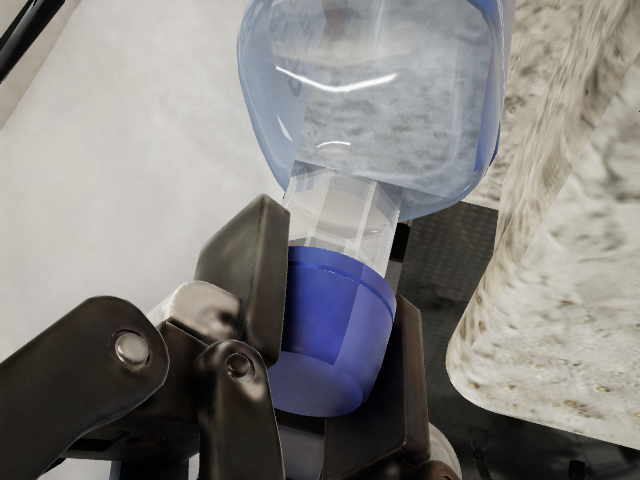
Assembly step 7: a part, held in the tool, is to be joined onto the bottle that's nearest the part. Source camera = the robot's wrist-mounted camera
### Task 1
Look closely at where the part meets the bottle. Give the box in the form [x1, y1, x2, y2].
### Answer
[230, 190, 510, 470]
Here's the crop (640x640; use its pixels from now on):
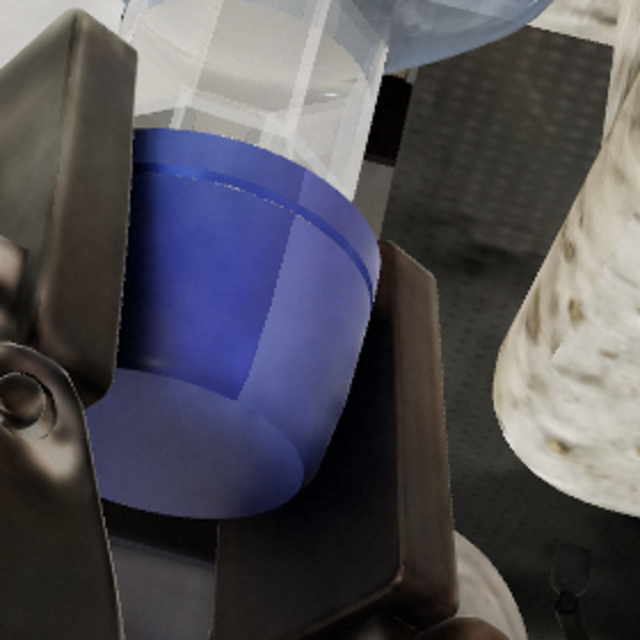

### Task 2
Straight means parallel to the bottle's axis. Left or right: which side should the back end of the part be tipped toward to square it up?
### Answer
Left

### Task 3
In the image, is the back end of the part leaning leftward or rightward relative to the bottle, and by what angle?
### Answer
Rightward, 2°

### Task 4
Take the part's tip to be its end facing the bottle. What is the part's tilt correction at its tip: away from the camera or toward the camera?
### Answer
The tip needs 3° toward the camera.

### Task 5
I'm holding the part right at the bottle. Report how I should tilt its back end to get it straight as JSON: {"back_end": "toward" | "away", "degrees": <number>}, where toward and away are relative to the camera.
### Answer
{"back_end": "away", "degrees": 3}

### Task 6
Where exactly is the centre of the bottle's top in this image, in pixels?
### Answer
[211, 185]

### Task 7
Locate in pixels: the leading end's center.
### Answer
[205, 230]

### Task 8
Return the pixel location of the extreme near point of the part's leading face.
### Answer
[234, 128]

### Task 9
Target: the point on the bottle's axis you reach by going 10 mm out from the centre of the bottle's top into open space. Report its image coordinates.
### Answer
[183, 278]

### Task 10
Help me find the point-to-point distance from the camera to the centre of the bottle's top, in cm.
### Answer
15.0 cm

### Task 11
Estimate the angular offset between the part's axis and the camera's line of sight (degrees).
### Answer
57 degrees

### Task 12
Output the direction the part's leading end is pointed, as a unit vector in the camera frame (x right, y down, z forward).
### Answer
[0.20, -0.77, 0.60]

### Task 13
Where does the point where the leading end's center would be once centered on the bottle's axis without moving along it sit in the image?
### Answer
[198, 228]

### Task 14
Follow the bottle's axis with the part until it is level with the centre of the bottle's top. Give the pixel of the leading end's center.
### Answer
[217, 186]

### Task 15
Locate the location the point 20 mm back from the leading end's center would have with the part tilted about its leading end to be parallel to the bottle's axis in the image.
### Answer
[146, 433]
